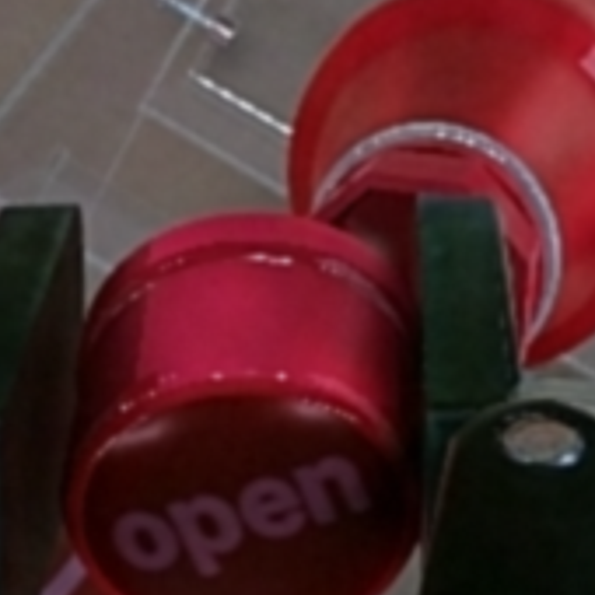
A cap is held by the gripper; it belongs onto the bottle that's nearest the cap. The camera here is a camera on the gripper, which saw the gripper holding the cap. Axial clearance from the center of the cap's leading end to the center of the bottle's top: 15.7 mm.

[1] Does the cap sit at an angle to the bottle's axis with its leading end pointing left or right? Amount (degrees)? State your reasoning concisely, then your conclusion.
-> Leading end at [255, 353]
10 mm back along its center line: [249, 444]
If it were straight, that would be at [226, 389]
The difference has a component of 19.4 px right
At about 12.38 px/mm, that's 19.4 / 12.38 = 1.6 mm
Its tail end leans asin(1.6 / 10) = 9° that way, so its leading end points left
So: Left, 9°
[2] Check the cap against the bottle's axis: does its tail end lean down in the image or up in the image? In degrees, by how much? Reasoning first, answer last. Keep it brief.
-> Leading end at [255, 353]
10 mm back along its center line: [249, 444]
If it were straight, that would be at [226, 389]
The difference has a component of 58.8 px down in the image
At about 13.06 px/mm, that's 58.8 / 13.06 = 4.5 mm
Its tail end leans asin(4.5 / 10) = 27° that way, so its leading end points up in the image
So: Down, 27°
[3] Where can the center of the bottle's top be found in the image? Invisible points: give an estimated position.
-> [403, 300]
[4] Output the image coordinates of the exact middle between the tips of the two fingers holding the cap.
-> [262, 320]
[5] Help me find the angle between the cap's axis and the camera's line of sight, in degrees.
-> 42°
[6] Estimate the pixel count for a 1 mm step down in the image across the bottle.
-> 11.1
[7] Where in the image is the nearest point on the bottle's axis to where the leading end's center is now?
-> [376, 347]
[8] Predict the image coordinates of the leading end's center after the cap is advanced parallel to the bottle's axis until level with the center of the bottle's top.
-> [293, 305]
